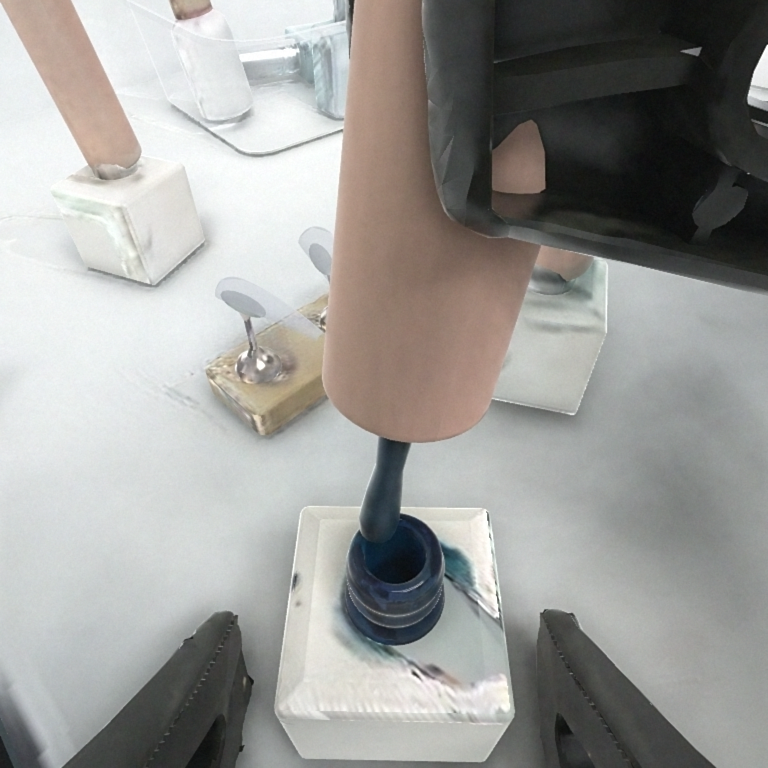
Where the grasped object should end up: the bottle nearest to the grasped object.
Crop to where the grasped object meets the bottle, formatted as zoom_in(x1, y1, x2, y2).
zoom_in(260, 320, 540, 600)
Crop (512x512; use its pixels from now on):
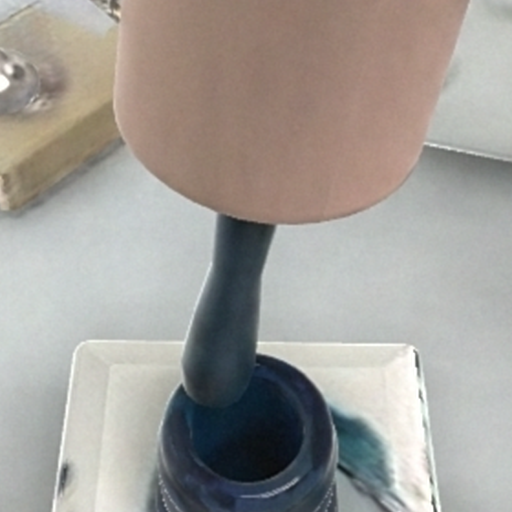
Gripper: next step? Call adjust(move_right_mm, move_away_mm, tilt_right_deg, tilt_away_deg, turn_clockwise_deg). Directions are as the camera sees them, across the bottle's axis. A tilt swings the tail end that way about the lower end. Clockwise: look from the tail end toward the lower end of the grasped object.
adjust(2.3, -1.9, -7, -4, 0)
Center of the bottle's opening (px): [247, 422]
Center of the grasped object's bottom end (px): [212, 387]
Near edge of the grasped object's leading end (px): [212, 417]
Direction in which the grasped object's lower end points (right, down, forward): [-0.12, 0.73, 0.67]
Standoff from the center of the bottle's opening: 1 mm
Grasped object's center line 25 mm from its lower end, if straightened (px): [203, 136]
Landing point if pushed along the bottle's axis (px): [212, 395]
